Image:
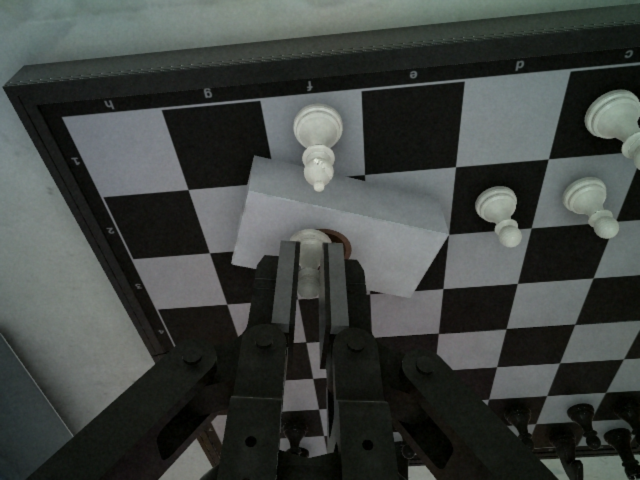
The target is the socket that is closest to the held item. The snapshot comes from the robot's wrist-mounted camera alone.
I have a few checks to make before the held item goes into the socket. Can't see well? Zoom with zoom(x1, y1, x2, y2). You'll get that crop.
zoom(240, 180, 380, 320)
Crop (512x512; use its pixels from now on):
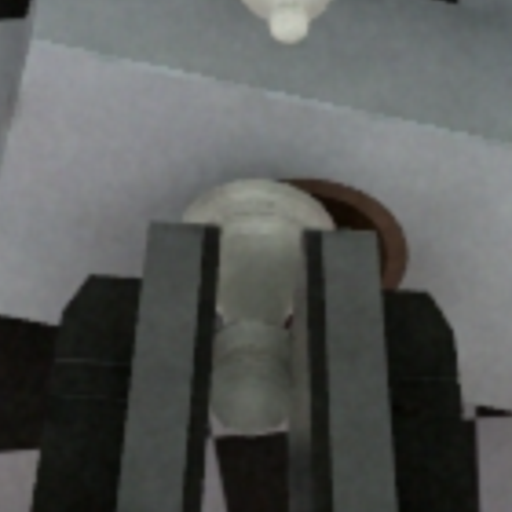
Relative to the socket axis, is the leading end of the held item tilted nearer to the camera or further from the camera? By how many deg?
1 degree further
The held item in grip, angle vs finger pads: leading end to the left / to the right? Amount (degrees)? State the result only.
1 degree right
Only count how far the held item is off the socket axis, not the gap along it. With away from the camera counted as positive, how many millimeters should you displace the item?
5.7 mm
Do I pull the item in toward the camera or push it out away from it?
Push it out away from the camera, 5.7 mm.
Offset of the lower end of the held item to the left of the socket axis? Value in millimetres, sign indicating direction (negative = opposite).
+4.6
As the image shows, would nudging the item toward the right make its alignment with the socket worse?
No
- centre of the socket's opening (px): [301, 258]
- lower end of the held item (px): [257, 235]
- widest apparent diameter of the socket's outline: 172 px
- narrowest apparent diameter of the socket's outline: 124 px
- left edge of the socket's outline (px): [215, 259]
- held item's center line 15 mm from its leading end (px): [253, 340]
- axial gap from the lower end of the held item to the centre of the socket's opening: 2.5 mm
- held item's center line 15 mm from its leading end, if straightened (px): [256, 341]
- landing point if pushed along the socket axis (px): [257, 219]
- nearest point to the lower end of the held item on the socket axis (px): [302, 275]
